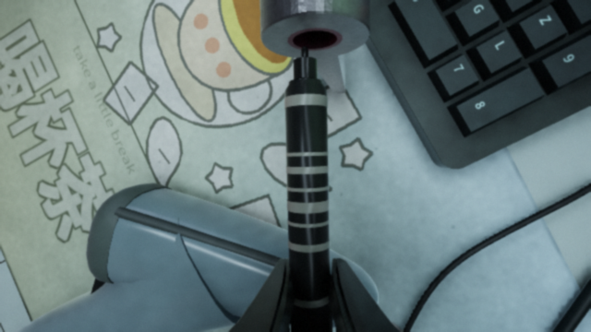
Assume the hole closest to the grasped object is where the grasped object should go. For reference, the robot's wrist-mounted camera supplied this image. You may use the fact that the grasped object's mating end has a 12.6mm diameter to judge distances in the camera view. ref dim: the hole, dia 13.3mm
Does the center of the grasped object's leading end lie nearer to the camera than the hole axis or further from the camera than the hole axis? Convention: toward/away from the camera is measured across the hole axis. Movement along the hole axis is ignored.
nearer
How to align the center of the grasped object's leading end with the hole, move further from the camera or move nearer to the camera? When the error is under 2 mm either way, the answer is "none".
further
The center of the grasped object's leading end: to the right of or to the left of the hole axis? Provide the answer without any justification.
left
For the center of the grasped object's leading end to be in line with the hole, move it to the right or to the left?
right
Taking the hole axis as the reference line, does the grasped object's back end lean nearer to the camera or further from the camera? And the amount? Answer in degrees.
1.4 deg further
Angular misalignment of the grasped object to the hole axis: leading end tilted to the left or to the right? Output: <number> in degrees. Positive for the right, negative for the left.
-0.1
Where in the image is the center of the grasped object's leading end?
[304, 46]
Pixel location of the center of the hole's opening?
[314, 40]
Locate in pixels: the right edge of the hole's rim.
[337, 39]
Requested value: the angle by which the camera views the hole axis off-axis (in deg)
67.9
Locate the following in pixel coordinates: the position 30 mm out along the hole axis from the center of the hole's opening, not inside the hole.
[316, 139]
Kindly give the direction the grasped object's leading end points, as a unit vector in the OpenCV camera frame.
[-0.02, -1.00, -0.04]
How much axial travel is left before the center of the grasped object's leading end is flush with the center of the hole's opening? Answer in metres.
0.0028 m
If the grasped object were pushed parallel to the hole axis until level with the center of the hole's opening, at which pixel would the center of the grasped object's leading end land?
[304, 36]
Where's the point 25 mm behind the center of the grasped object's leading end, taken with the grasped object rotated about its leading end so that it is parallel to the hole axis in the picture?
[306, 131]
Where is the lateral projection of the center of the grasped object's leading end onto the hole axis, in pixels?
[315, 49]
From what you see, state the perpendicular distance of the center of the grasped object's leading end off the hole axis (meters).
0.0043
